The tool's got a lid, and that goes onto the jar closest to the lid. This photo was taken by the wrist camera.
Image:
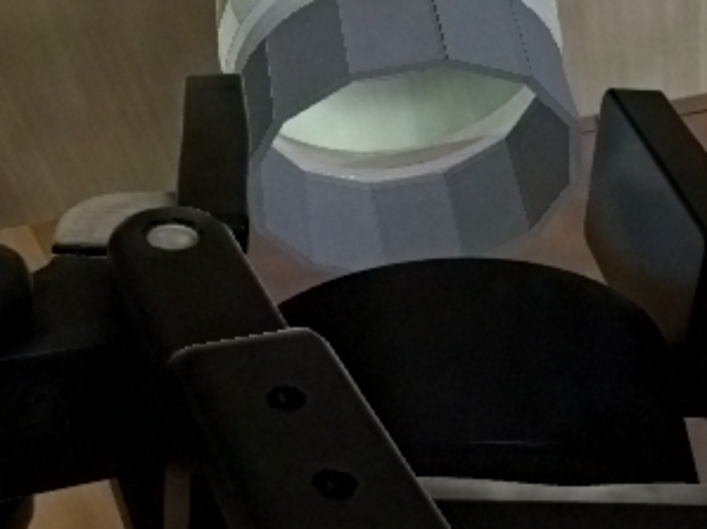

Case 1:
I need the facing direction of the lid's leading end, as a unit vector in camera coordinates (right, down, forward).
[0.01, -0.70, 0.72]
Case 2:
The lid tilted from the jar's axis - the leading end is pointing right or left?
Right
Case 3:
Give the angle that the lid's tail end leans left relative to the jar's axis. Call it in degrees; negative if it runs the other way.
4
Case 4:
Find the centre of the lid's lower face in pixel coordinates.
(439,384)
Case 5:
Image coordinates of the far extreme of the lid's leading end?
(460,486)
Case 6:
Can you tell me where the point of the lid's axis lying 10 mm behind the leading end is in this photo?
(450,472)
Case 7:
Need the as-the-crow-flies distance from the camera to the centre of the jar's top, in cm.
17.3 cm
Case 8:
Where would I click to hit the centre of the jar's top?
(414,179)
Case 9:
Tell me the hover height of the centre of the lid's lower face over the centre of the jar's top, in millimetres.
28.8 mm
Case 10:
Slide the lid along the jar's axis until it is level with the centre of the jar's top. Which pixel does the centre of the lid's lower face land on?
(400,179)
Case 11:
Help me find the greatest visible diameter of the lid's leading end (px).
450 px
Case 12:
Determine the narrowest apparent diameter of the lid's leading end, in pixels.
231 px
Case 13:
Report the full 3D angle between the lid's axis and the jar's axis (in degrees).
4°
